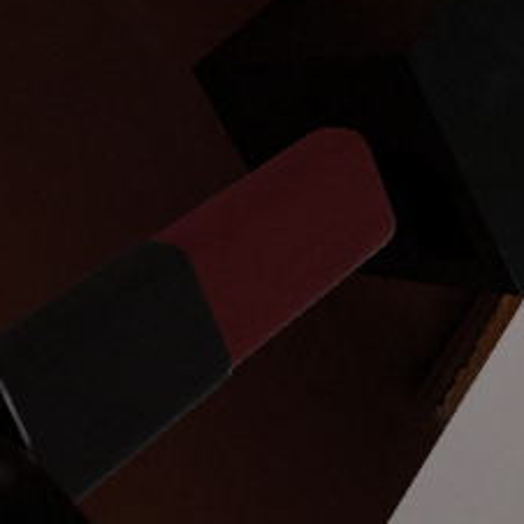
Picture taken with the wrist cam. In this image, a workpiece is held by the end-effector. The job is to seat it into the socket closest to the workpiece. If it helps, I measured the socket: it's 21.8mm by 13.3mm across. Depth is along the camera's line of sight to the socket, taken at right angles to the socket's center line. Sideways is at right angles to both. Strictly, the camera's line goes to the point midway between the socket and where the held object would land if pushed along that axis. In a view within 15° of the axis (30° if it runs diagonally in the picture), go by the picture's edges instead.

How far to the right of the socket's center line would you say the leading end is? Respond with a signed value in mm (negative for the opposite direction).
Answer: -10.8

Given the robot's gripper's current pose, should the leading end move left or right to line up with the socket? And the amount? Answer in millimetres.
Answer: 10.8 mm right

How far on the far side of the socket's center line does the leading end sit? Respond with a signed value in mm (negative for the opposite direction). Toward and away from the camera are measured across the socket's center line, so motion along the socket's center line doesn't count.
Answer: -3.1

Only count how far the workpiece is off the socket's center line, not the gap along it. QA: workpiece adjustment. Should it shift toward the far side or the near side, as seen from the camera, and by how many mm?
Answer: Far side, 3.1 mm

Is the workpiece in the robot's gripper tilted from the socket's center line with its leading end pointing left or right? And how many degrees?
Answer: 8° right

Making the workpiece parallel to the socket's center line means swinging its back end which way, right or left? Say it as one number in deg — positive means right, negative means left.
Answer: 8

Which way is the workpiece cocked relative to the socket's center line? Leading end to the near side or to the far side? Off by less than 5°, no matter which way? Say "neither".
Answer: neither

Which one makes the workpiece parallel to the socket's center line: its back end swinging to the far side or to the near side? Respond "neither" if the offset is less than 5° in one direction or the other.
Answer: neither

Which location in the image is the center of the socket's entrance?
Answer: (427,208)

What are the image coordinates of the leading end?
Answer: (365,174)

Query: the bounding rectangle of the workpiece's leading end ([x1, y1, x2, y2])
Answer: [330, 124, 400, 225]

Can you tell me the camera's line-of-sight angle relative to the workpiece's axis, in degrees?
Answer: 55

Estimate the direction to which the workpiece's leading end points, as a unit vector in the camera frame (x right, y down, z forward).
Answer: [0.67, -0.41, 0.62]

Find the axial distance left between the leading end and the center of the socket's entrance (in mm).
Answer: 5.2

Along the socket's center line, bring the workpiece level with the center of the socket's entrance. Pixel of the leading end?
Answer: (383,154)
